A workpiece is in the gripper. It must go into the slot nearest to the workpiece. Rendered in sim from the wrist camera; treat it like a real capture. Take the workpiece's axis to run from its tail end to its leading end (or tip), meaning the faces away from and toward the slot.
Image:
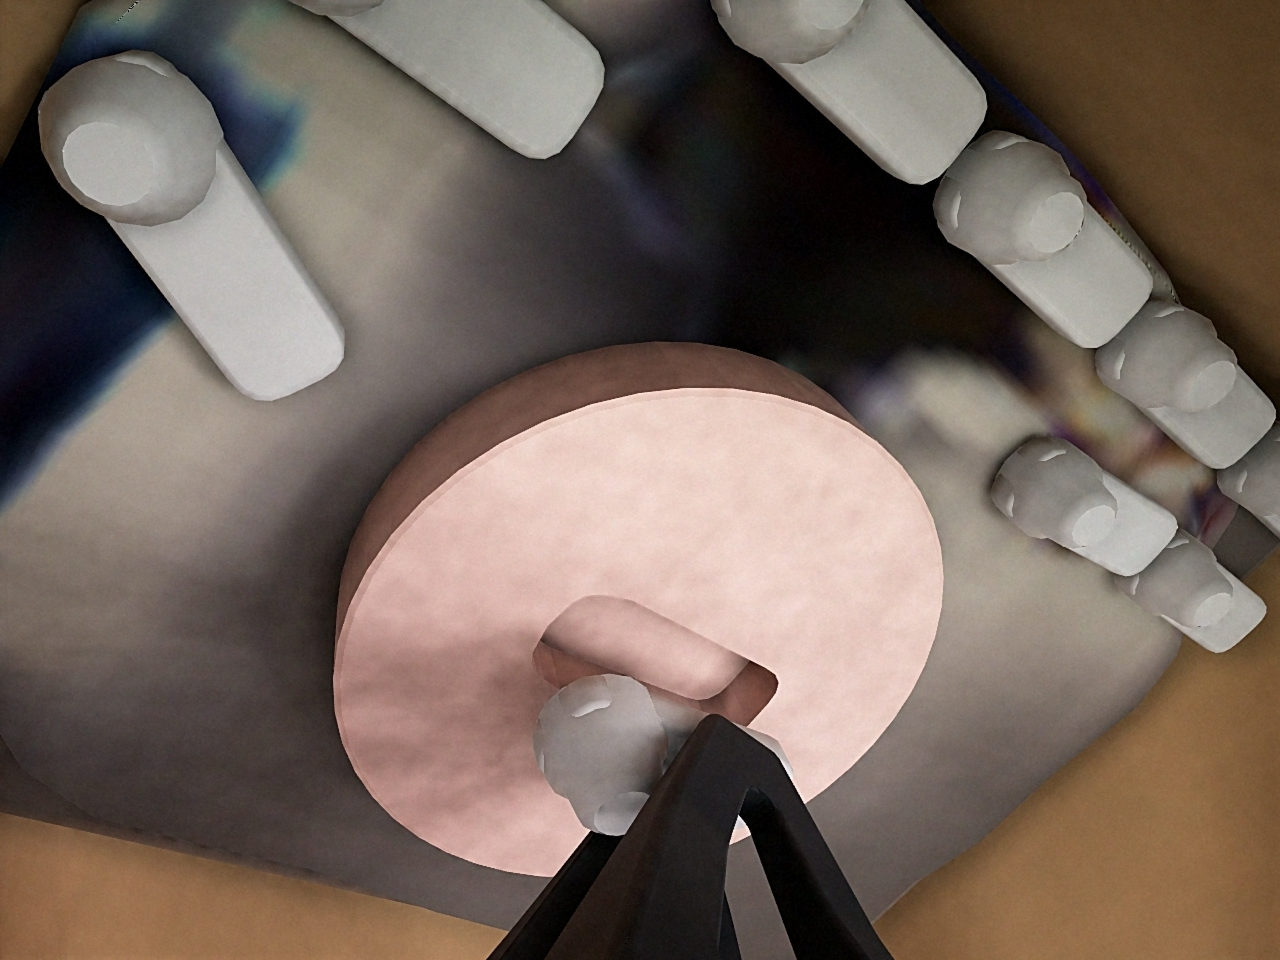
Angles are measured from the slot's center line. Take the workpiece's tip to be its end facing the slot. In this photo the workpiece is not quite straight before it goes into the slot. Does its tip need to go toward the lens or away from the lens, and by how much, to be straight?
Away from the lens, 2°
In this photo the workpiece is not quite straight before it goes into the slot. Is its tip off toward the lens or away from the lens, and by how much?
Toward the lens, 2°
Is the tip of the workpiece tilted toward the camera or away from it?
toward
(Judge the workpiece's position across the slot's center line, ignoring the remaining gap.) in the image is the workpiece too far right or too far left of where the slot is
too far left
